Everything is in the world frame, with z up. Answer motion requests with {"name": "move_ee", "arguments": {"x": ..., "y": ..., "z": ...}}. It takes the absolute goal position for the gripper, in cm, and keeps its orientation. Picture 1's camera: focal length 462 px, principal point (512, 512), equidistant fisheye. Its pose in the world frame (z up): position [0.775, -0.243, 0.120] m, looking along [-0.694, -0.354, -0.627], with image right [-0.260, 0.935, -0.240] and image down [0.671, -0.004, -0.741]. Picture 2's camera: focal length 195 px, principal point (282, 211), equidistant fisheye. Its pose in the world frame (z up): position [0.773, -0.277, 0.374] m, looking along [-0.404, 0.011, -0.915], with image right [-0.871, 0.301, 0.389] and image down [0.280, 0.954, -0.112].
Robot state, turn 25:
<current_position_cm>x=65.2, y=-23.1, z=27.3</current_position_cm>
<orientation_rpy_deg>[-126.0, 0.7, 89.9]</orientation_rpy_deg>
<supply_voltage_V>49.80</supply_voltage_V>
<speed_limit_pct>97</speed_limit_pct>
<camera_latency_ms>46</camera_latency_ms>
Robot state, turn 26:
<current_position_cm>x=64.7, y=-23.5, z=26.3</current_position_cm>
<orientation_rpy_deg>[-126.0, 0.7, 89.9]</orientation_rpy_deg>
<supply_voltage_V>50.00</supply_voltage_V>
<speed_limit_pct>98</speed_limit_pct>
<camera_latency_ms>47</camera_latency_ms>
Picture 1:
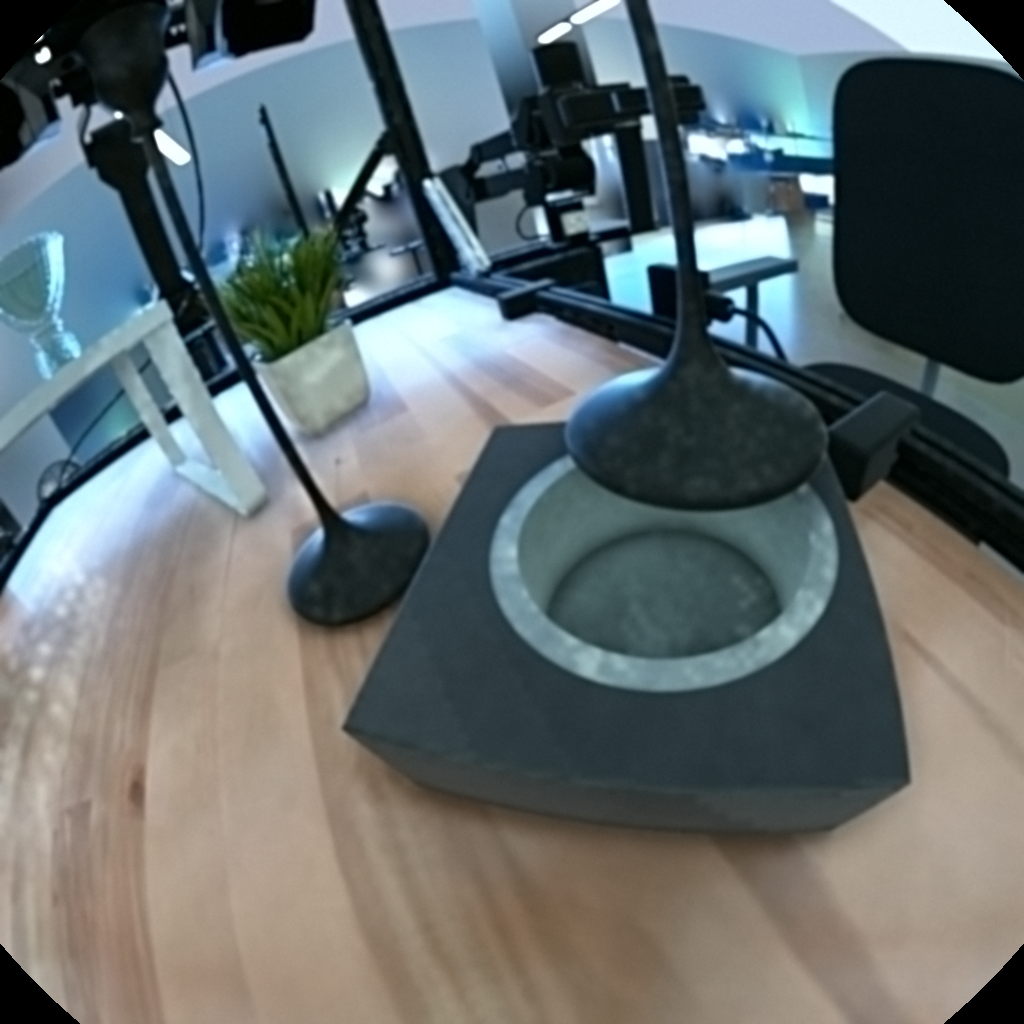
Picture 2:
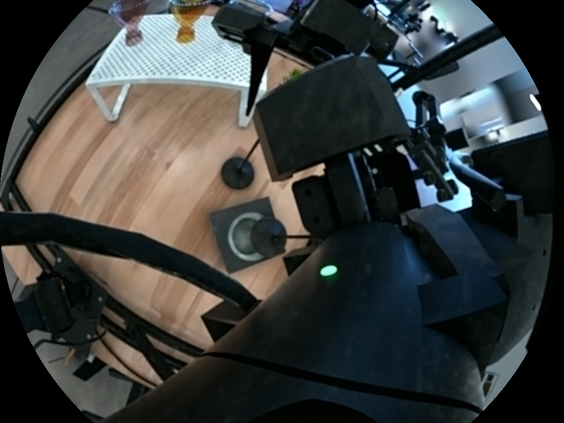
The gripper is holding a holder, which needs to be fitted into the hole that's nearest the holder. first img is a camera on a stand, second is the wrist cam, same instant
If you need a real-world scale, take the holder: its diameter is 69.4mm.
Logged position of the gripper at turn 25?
x=65.2, y=-23.1, z=27.3
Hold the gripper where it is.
{"name": "move_ee", "arguments": {"x": 64.7, "y": -23.5, "z": 26.3}}
